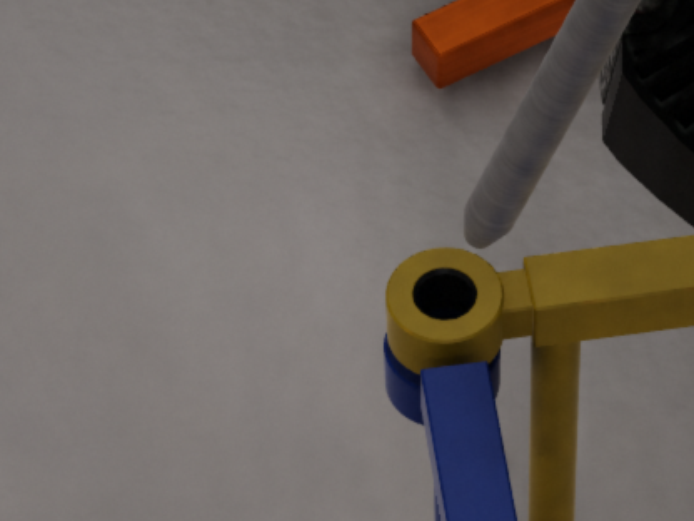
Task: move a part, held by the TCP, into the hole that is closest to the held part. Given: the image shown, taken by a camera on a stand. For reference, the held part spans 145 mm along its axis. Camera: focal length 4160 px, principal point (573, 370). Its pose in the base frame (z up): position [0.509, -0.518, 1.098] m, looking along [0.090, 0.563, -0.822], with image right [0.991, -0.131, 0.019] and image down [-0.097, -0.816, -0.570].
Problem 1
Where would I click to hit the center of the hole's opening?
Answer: (444, 293)

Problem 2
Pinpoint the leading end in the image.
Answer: (478, 235)

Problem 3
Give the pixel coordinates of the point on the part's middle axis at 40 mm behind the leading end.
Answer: (576, 57)

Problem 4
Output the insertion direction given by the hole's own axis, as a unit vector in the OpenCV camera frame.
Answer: [-0.02, 0.57, 0.82]

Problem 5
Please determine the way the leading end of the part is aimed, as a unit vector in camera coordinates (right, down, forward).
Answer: [-0.28, 0.45, 0.85]

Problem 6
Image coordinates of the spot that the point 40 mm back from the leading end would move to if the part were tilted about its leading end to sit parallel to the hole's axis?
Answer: (478, 13)

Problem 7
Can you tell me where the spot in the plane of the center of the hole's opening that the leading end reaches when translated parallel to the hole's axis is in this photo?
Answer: (478, 304)

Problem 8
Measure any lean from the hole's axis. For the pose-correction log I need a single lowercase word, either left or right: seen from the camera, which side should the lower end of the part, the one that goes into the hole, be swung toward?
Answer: right

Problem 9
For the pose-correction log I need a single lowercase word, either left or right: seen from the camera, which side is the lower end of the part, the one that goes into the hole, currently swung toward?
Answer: left

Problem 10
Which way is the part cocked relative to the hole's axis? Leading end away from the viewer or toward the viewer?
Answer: Away

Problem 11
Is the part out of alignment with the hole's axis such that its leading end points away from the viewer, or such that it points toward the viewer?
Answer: Away

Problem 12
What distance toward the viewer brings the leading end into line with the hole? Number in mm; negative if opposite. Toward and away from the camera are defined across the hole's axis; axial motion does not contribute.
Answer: -1.5

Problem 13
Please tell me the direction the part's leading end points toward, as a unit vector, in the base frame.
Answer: [-0.25, 0.15, -0.96]

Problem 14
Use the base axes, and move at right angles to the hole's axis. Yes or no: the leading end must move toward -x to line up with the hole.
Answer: Yes

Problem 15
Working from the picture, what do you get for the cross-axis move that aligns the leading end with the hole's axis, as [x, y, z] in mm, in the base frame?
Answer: [-3.7, 1.9, 0.0]

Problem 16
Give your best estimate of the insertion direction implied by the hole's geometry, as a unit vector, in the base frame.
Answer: [0.00, 0.00, -1.00]
